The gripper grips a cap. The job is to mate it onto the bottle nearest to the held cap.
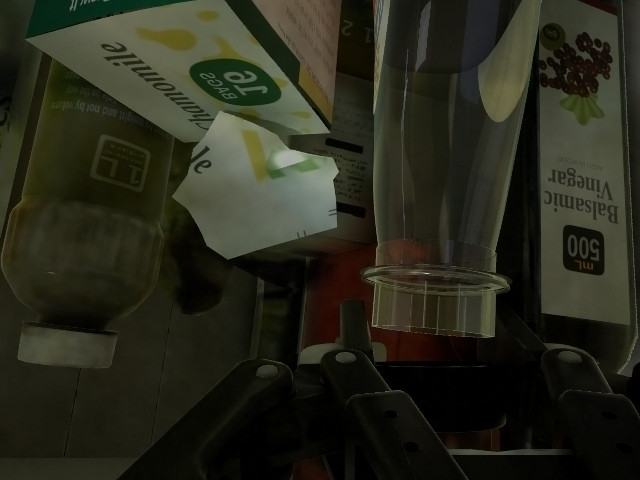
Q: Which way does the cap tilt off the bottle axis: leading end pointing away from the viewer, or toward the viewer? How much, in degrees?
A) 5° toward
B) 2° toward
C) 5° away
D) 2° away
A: B
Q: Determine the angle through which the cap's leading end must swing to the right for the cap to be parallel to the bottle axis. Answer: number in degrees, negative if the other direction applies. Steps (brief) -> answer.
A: Leading end at [430, 363]
10 mm back along its center line: [431, 399]
If it were straight, that would be at [428, 398]
The difference has a component of 3.4 px to the right
At about 3.61 px/mm, that's 3.4 / 3.61 = 0.9 mm
Its back end leans asin(0.9 / 10) = 5° that way, so its leading end points to the left
So: 5
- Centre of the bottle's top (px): [430, 331]
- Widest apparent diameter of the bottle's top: 122 px
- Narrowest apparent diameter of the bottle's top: 6 px
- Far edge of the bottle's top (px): [430, 334]
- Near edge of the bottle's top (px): [430, 327]
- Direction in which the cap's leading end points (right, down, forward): [0.00, -0.98, 0.19]
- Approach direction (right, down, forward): [0.10, -0.97, 0.20]
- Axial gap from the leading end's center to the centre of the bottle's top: 8.9 mm
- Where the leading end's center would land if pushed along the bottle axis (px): [432, 331]
